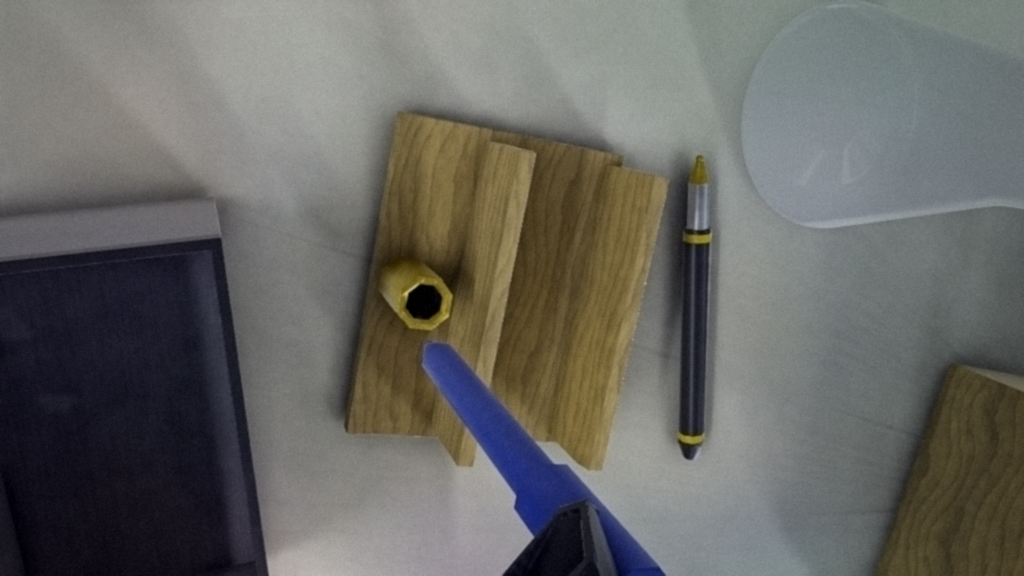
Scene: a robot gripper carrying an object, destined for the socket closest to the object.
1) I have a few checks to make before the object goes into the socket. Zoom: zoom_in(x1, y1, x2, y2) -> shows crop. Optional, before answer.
zoom_in(350, 240, 520, 410)
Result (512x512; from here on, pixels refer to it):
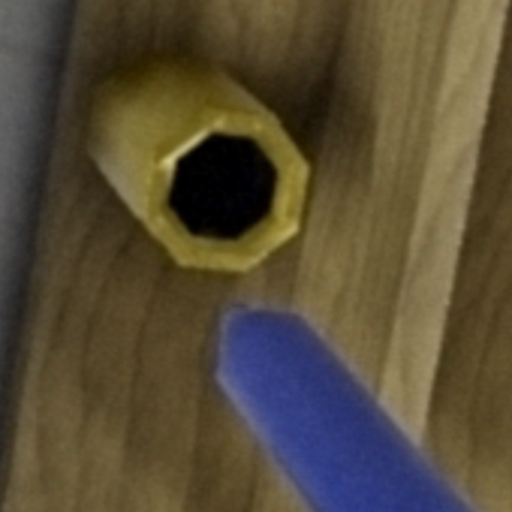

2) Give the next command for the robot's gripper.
Move the object 2.0 mm right and 10.3 mm up in the image. Then push it straight in.
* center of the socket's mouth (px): (226, 190)
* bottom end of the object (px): (233, 314)
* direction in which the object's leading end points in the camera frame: [-0.33, -0.24, 0.91]
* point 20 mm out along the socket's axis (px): (279, 245)
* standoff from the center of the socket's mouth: 9.2 mm
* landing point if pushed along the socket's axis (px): (210, 287)
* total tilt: 1°
